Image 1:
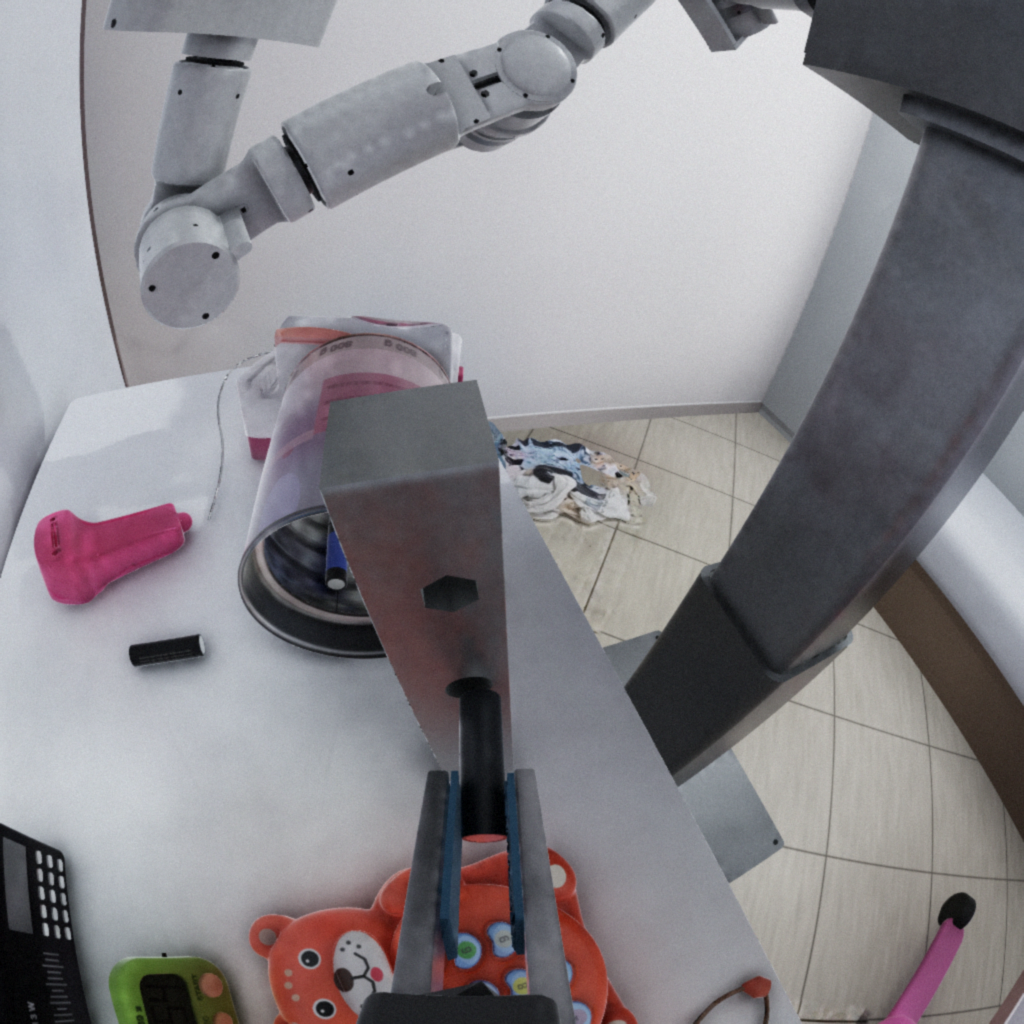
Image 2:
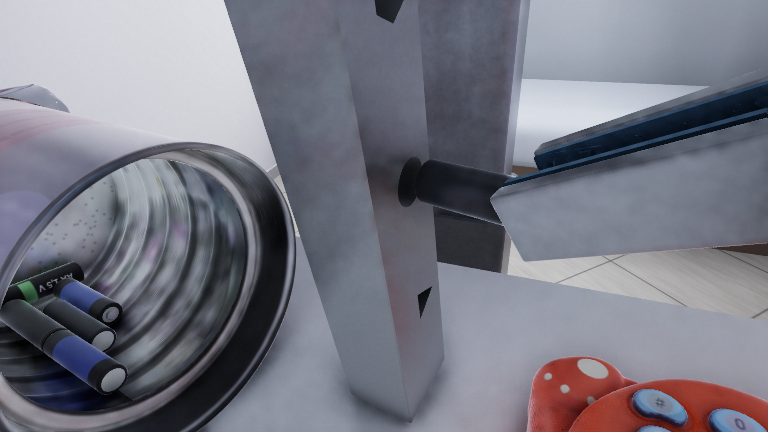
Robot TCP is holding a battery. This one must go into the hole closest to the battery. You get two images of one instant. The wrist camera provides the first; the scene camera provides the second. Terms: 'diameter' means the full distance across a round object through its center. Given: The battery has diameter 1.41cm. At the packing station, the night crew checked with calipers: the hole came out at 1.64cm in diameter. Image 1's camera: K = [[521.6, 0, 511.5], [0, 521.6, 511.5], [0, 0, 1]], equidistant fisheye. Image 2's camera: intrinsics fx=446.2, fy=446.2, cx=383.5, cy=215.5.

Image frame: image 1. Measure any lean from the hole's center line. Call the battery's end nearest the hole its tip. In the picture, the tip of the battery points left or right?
right

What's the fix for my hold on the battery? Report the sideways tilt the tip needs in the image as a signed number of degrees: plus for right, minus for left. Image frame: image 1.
-8°

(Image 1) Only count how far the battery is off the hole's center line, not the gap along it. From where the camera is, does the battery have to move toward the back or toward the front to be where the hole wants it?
front

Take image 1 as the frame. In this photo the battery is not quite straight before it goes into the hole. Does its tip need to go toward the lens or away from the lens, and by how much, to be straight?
Toward the lens, 3°

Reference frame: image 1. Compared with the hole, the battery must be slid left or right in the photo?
Left

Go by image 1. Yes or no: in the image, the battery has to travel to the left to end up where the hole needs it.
Yes

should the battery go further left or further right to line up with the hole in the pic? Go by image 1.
further left
